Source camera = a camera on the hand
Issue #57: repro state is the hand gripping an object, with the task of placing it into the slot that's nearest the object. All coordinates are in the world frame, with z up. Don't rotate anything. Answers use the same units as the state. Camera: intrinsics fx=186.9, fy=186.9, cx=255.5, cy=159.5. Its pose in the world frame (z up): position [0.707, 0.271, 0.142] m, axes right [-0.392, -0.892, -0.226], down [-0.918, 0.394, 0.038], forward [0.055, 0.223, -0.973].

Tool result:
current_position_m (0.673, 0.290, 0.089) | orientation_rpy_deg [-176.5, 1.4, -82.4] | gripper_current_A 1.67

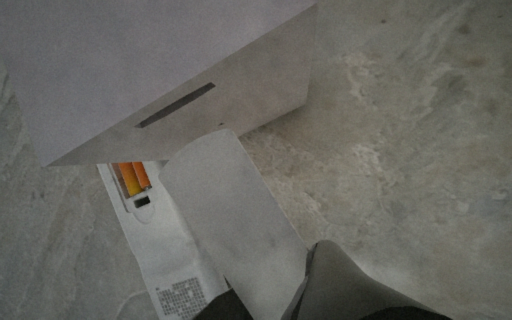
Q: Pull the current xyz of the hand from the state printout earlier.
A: (0.673, 0.290, 0.089)
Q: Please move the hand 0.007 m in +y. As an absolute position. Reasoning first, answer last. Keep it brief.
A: Now at (0.673, 0.290, 0.089)
Move by (0.000, 0.007, 0.000)
x: 0.673 + 0.000 = 0.673
y: 0.290 + 0.007 = 0.297
z: 0.089 + 0.000 = 0.089
Answer: (0.673, 0.297, 0.089)
